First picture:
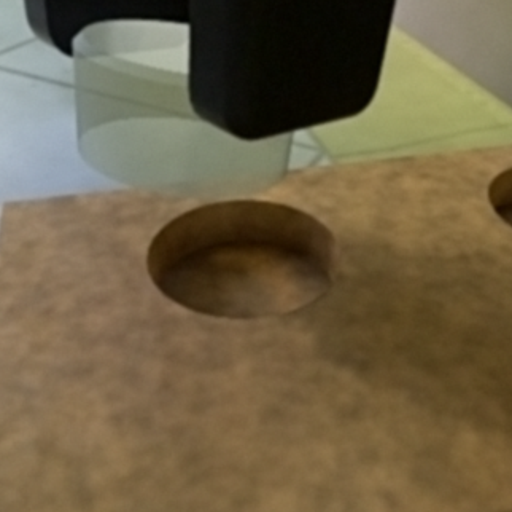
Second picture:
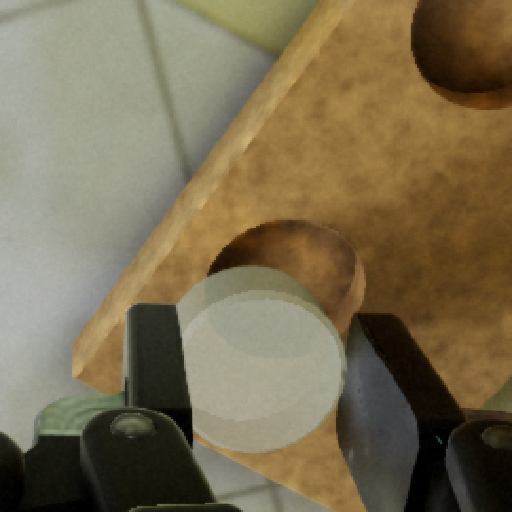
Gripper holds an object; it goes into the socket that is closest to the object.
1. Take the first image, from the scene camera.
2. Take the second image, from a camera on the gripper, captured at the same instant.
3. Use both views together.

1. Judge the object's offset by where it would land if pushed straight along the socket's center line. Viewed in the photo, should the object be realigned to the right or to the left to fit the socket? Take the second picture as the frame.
Right

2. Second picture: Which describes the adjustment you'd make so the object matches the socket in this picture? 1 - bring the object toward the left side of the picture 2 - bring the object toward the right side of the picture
2

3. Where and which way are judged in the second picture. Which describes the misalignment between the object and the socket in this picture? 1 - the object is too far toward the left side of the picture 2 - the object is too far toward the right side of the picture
1

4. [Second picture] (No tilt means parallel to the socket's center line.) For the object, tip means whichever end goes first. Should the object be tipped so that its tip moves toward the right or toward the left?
Its tip should move toward the right.

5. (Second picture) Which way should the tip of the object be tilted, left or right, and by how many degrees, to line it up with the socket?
Right, 4 degrees

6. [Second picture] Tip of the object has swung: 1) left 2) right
1

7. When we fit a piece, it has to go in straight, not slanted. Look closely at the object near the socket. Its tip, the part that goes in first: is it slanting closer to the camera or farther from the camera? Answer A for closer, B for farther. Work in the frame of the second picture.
B
